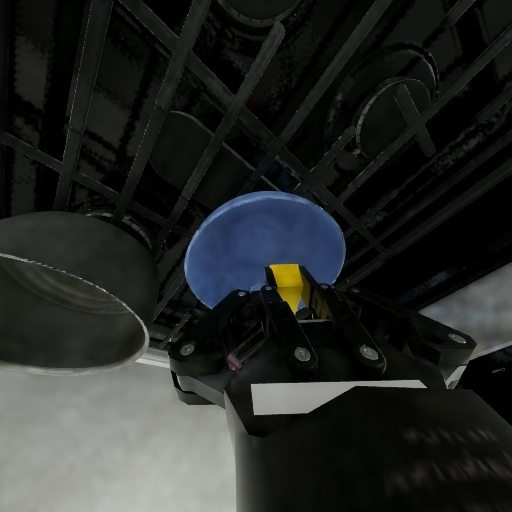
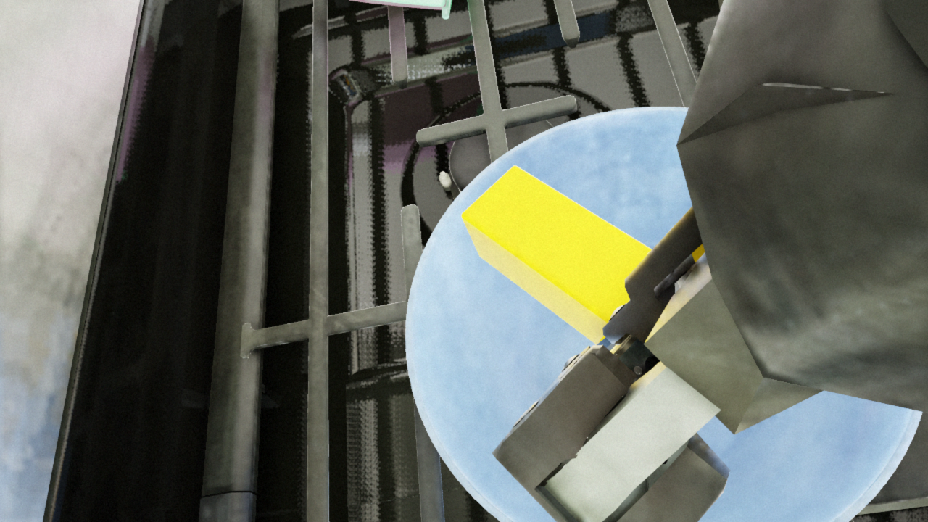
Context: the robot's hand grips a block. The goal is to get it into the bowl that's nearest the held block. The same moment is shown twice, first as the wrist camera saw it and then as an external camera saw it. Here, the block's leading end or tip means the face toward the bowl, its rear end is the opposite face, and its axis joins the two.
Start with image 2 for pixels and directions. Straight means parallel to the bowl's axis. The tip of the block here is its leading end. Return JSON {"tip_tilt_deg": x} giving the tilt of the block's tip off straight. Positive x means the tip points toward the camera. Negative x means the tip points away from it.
{"tip_tilt_deg": 5.5}
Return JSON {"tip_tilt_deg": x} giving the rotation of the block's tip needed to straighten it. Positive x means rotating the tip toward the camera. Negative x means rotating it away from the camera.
{"tip_tilt_deg": -5.5}
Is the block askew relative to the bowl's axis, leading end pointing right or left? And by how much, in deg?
right, 3.5 degrees
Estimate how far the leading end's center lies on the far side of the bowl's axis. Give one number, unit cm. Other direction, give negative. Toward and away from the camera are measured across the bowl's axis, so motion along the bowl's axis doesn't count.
0.0
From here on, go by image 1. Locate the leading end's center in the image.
(279, 289)
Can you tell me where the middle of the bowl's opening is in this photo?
(267, 273)
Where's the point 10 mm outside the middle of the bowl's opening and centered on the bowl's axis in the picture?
(268, 280)
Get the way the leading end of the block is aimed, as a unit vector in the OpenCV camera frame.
[-0.06, -0.69, 0.72]
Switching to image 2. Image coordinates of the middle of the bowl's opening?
(642, 305)
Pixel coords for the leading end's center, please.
(588, 291)
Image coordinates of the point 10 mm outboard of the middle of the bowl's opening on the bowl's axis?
(643, 293)
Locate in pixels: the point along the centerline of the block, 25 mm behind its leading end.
(577, 249)
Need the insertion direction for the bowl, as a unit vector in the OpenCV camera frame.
[0.21, 0.46, 0.86]
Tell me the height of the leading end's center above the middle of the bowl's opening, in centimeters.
1.3 cm
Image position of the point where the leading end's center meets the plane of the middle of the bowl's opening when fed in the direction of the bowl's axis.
(590, 307)
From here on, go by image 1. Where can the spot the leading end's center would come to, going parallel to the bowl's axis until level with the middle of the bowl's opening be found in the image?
(277, 281)
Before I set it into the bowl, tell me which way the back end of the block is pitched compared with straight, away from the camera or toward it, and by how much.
Away from the camera by 5.8°
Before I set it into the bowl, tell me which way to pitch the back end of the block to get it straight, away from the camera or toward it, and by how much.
Toward the camera by 5.8°
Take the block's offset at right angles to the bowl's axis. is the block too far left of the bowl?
no
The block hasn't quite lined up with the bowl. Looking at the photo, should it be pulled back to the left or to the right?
It should be pulled back to the left.
